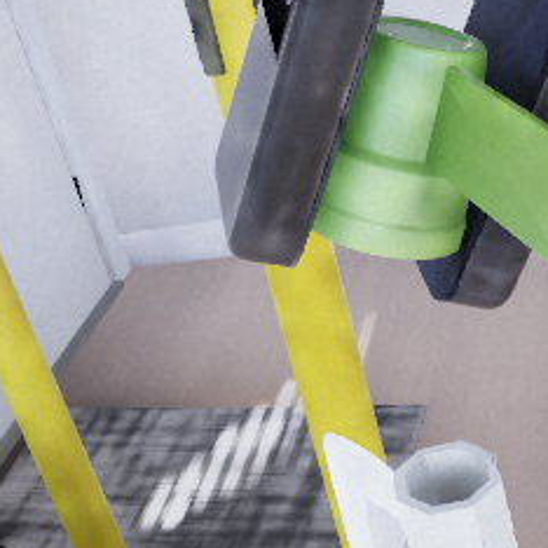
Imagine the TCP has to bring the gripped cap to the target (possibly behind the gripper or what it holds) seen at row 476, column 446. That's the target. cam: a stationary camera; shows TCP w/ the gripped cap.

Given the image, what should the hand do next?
Tilt the gripped cap's rear end 25° left and 3° to the near side, pivoting on its lower end. Move the gripped cap 0.7 mm right and 4.2 mm to the near side. Then push it straight on.
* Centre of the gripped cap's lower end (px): (375, 223)
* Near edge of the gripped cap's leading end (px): (386, 259)
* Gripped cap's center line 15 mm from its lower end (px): (409, 81)
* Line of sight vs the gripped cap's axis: 69°
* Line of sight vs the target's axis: 52°
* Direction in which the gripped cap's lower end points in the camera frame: [-0.17, 0.89, 0.42]
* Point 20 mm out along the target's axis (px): (408, 326)
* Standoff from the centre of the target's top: 30.3 mm
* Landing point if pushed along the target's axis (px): (434, 455)
